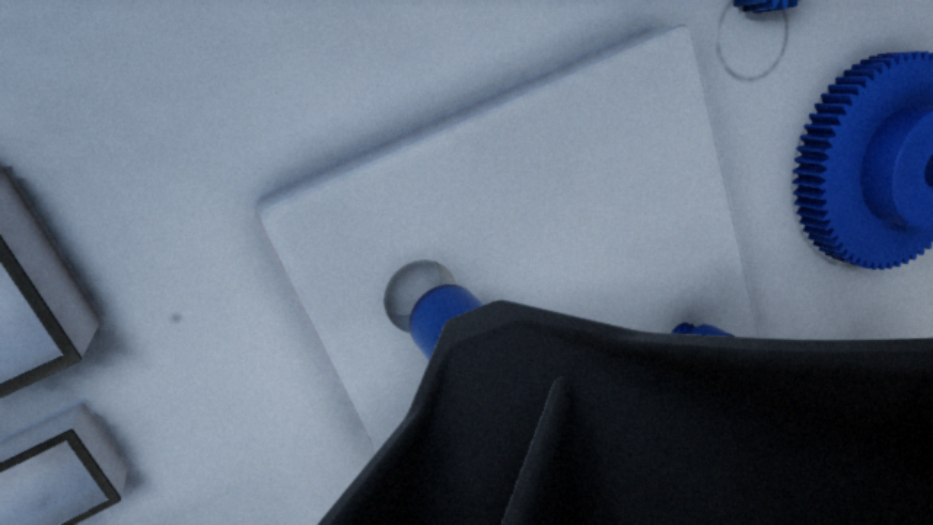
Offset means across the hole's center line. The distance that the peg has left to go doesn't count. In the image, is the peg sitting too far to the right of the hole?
Yes
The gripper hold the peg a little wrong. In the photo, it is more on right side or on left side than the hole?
Right side
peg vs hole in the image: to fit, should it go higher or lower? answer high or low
high
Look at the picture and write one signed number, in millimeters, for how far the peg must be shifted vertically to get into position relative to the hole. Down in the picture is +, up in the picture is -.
-2.6 mm
